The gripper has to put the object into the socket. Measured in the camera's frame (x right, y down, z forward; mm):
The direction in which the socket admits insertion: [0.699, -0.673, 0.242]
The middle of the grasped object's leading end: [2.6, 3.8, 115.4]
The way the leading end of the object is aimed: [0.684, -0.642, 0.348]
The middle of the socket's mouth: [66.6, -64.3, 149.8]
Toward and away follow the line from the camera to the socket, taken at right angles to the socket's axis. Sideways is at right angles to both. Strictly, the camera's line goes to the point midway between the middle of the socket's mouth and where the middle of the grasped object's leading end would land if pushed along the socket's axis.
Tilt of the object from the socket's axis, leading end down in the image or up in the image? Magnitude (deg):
down, 1°
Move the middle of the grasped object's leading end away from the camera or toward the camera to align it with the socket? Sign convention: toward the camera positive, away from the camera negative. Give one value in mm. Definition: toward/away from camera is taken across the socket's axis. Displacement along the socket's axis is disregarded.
-10.6
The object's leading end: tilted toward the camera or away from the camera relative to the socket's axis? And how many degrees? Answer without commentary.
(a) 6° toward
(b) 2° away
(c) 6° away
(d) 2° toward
c
